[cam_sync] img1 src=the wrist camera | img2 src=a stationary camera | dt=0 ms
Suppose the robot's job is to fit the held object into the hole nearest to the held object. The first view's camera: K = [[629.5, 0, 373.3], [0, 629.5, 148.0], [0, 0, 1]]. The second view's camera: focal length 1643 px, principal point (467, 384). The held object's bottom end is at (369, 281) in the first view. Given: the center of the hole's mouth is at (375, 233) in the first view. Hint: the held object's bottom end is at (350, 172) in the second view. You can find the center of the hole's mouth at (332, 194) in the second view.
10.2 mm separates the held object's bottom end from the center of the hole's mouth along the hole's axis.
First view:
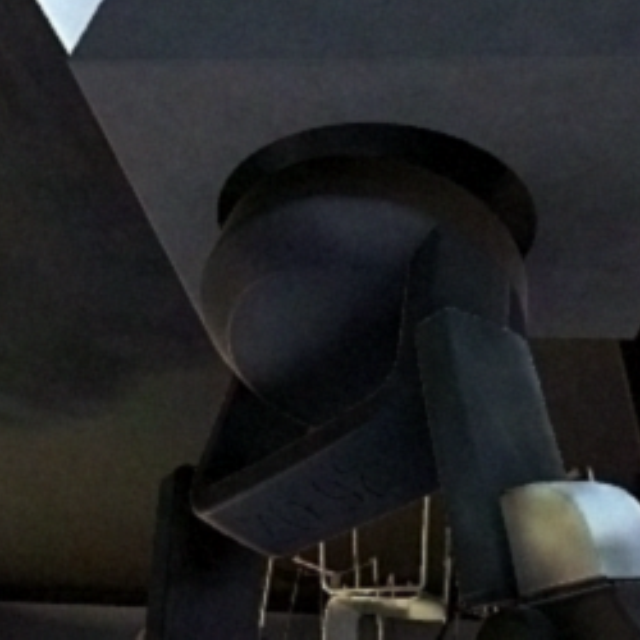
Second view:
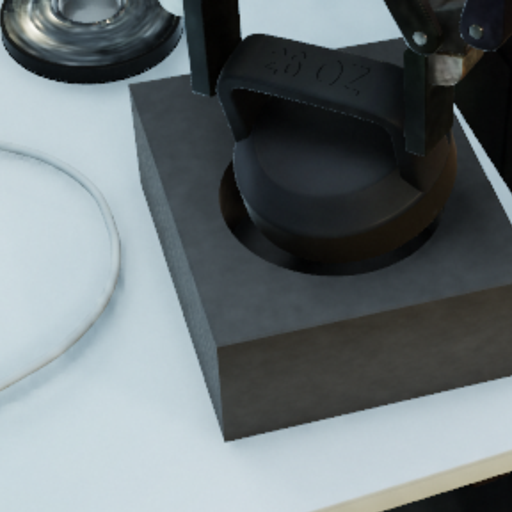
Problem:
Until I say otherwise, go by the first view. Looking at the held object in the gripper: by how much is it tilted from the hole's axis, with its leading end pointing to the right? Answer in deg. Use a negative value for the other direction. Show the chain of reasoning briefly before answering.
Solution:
Leading end at (369, 281)
50 mm back along its center line: (323, 475)
If it were straight, that would be at (356, 506)
The difference has a component of 32.6 px to the left
At about 5.29 px/mm, that's 32.6 / 5.29 = 6.2 mm
Its tail end leans asin(6.2 / 50) = 7° that way, so its leading end points to the right
Final answer: 7
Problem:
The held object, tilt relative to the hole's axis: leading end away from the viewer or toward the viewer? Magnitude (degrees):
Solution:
Away, 14 deg
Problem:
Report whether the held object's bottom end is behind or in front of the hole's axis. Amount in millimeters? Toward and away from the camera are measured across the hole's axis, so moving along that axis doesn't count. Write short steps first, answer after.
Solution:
The first view: leading end at (369, 281), hole at (375, 233)
The second view: leading end at (350, 172), hole at (332, 194)
Let g be the gap along the axis, d the offset away from the first view's camera, and s the offset to the right in the first view
s ≈ -1.0 mm
In the first view it looks 11.8 mm out along the axis: 0.82 g + 0.57 d = 11.8
In the second view it looks 6.0 mm across the axis (right is positive): 0.98 d - 0.21 s = 6.0
Solving: g = 10.3 mm, d = 5.9 mm
Final answer: Behind, 5.9 mm
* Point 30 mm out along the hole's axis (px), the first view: (369, 346)
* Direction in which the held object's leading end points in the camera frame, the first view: [0.16, -0.54, 0.83]
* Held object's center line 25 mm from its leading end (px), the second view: (334, 127)
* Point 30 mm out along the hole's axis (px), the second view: (332, 129)
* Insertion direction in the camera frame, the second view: [-0.06, 0.64, 0.77]
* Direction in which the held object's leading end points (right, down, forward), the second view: [0.14, 0.49, 0.86]
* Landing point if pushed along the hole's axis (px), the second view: (349, 193)
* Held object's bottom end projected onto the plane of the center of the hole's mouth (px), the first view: (371, 246)
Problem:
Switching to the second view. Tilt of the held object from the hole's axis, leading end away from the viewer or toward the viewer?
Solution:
Away
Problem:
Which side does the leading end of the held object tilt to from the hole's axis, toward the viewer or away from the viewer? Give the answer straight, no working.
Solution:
Away
